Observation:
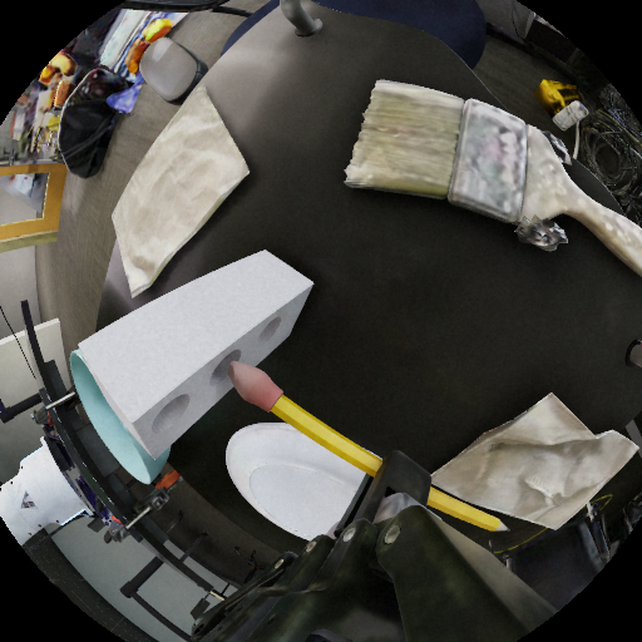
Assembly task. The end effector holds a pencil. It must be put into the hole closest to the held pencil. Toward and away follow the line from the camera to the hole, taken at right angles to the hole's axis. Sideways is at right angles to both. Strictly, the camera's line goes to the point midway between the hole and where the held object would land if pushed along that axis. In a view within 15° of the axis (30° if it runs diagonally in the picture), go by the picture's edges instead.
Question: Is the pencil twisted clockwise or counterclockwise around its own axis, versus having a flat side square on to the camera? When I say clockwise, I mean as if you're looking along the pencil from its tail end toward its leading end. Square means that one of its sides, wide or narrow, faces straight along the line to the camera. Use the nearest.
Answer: clockwise
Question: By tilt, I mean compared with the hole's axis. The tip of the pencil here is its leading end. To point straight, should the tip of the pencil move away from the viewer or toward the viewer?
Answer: away
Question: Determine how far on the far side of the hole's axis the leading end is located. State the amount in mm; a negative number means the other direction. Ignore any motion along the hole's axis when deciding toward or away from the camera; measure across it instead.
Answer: -2
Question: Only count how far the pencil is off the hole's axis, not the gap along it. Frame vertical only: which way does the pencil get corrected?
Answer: Toward the bottom
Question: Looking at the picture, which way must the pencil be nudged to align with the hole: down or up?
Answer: Down
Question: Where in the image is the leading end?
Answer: (230, 366)
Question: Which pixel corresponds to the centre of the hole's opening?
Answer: (225, 368)
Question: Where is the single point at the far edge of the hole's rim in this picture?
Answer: (230, 372)
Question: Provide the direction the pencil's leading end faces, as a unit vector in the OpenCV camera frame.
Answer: [-0.81, -0.57, 0.08]
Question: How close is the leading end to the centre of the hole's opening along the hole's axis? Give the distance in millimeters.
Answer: 1 mm
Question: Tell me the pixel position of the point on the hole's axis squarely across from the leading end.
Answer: (228, 370)
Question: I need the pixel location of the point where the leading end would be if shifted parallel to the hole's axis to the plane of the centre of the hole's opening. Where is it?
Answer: (227, 364)
